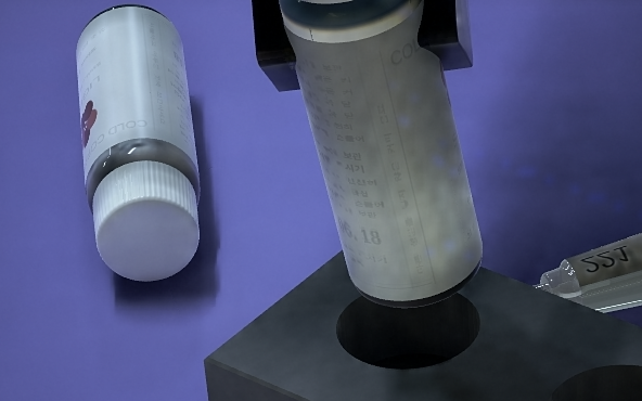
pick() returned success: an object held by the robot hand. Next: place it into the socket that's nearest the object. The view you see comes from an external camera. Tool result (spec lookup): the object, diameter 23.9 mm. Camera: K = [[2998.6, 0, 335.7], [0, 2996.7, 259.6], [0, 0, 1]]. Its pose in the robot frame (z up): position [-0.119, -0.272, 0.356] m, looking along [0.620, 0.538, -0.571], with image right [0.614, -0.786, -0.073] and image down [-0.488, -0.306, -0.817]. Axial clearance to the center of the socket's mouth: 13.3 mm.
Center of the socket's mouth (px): [408, 325]
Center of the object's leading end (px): [418, 269]
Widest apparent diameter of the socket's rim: 144 px
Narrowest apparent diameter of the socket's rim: 85 px
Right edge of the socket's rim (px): [480, 320]
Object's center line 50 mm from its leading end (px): [361, 37]
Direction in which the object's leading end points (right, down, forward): [0.20, 0.77, 0.61]
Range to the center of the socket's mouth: 53.5 cm
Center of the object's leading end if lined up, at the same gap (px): [403, 264]
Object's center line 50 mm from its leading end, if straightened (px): [401, 23]
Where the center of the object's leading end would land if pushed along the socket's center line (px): [422, 330]
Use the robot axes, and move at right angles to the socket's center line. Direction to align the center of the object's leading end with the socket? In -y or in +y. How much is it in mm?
+y, 3.0 mm
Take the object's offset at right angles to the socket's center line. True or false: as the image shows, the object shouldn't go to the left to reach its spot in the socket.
False
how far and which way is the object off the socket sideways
2.5 mm right
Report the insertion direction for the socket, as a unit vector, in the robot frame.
[0.00, 0.00, -1.00]
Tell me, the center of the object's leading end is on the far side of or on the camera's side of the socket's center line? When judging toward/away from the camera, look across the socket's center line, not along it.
Camera's side
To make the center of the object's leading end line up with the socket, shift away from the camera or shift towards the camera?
Away
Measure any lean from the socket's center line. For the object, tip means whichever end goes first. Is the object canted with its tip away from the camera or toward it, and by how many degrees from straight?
Tip away from the camera, 3°
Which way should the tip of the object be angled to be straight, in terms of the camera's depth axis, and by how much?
Toward the camera, 3°
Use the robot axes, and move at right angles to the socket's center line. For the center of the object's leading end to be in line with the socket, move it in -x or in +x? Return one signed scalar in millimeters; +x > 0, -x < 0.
-0.3
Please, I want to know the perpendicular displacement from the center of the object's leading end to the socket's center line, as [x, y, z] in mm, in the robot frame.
[-0.3, 3.0, 0.0]
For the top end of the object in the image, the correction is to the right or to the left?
right
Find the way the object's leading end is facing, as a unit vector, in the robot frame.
[0.13, -0.07, -0.99]
